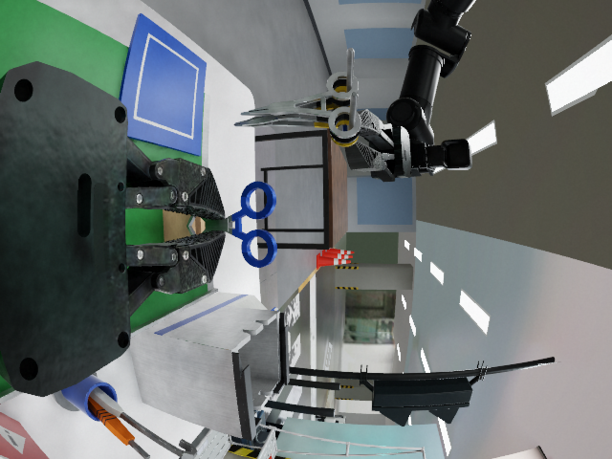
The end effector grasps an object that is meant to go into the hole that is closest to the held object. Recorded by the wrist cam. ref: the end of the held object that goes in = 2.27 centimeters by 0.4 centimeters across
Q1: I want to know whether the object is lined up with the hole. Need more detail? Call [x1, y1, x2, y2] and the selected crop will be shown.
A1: [160, 180, 300, 320]
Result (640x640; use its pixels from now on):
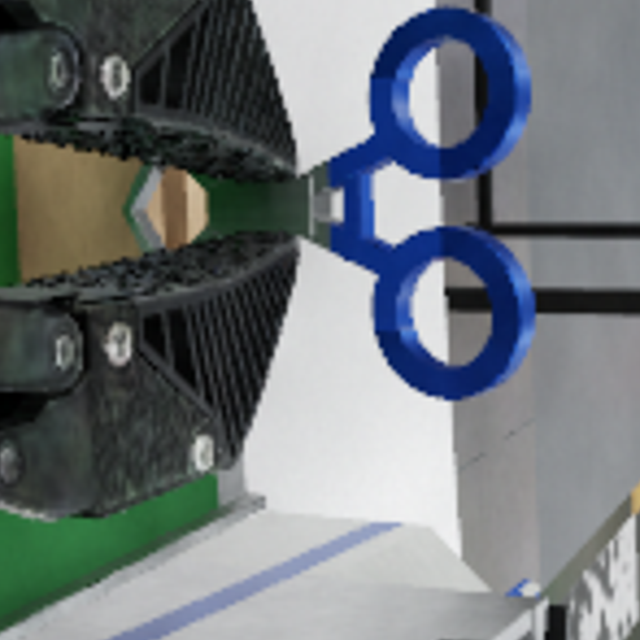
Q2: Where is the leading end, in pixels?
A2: (129, 209)
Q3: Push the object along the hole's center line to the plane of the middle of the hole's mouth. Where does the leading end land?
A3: (117, 210)
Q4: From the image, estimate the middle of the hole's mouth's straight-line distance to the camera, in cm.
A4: 25.2 cm
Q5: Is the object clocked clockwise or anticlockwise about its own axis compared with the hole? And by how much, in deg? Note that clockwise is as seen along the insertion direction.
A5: Clockwise, 3°
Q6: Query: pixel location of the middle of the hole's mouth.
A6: (174, 196)
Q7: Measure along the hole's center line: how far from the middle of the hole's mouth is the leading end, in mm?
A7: 2.7 mm
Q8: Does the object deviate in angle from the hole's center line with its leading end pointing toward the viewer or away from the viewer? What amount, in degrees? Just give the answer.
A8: Away, 6°
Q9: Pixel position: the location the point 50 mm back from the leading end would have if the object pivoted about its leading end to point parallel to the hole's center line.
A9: (366, 205)
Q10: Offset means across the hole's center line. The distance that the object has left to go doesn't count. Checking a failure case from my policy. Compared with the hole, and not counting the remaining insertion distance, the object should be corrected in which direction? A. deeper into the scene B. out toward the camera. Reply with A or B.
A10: A
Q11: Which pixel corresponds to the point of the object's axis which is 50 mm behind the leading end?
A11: (348, 205)
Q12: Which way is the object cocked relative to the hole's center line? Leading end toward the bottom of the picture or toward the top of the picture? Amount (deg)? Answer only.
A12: 0°
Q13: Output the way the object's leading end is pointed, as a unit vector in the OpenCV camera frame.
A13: [-0.94, 0.01, 0.33]
